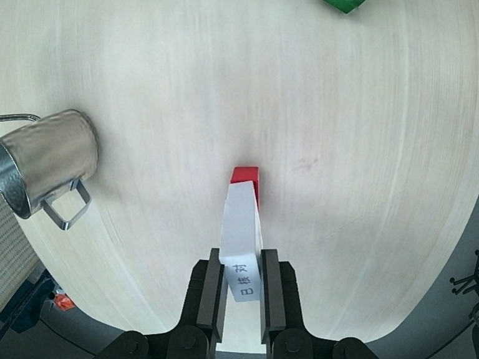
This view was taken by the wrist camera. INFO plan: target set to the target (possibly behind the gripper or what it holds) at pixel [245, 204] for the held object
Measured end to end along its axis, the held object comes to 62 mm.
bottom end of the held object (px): (245, 205)
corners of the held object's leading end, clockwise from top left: (228, 184), (252, 180), (260, 224), (239, 227)
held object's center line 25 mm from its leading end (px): (245, 229)
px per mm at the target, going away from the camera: 1.3
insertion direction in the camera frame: [0.10, -0.43, 0.90]
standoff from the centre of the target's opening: 0.9 mm
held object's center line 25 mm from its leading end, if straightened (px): (242, 229)
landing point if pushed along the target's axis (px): (245, 204)
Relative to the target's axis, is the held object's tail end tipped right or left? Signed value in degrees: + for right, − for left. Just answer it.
4
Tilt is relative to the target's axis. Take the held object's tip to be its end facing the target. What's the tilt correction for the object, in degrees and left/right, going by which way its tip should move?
4° right
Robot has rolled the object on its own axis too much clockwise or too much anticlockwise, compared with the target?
anticlockwise
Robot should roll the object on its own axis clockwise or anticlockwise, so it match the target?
clockwise
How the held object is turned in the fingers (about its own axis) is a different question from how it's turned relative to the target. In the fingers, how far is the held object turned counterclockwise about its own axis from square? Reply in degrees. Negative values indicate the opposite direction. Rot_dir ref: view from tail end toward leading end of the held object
10
